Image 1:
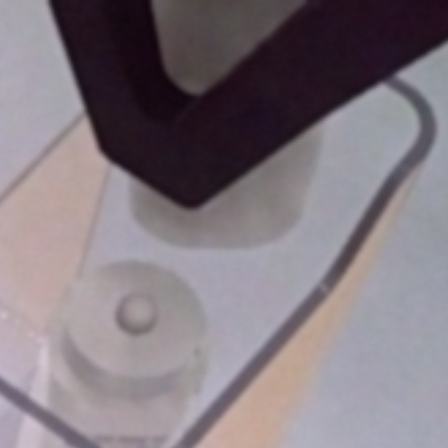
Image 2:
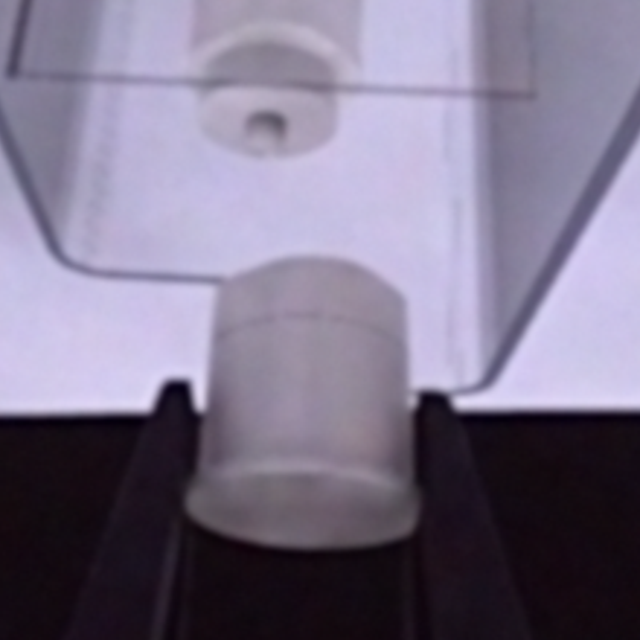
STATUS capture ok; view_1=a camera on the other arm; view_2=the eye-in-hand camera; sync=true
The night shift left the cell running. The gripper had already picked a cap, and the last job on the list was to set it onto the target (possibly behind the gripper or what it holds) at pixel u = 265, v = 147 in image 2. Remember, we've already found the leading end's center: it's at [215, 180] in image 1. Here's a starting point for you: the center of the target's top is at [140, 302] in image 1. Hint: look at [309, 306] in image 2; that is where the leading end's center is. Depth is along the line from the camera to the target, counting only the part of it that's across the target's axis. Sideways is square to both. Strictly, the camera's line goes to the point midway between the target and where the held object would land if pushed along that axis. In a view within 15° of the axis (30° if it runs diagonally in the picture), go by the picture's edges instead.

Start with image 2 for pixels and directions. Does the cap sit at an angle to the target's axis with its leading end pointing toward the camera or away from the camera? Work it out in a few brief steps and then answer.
If it were straight, the cap would be seen about 68° from end-on
It's seen about 61° from end-on
Its back end leans 68 - 61 = 7° toward the camera, so its leading end points away from the camera
Answer: away
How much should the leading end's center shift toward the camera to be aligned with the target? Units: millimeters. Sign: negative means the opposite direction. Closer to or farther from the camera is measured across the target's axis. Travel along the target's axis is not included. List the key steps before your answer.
Image 2: leading end at [309, 306], target at [265, 147]
Image 1: leading end at [215, 180], target at [140, 302]
Let g be the gap along the axis, d the offset away from image 2's camera, and s the offset to the right in image 2
s ≈ 6.9 mm
In image 2 it looks 19.2 mm out along the axis: 0.86 g + 0.51 d - 0.01 s = 19.2
In image 1 it looks 4.0 mm across the axis (right is positive): 0.93 d + 0.37 s = 4.0
Solving: g = 21.5 mm, d = 1.6 mm
Answer: 1.6
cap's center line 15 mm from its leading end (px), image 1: [231, 96]
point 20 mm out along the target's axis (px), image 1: [170, 214]
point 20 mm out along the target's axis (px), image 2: [255, 286]
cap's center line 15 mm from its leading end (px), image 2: [306, 418]
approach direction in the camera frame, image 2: [0.08, -0.90, 0.43]
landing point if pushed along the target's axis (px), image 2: [316, 155]
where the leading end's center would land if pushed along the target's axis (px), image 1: [180, 276]
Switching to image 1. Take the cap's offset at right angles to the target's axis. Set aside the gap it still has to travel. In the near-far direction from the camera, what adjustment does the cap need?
Move it nearer the camera.
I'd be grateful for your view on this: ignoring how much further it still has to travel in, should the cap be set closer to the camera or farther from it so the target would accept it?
closer
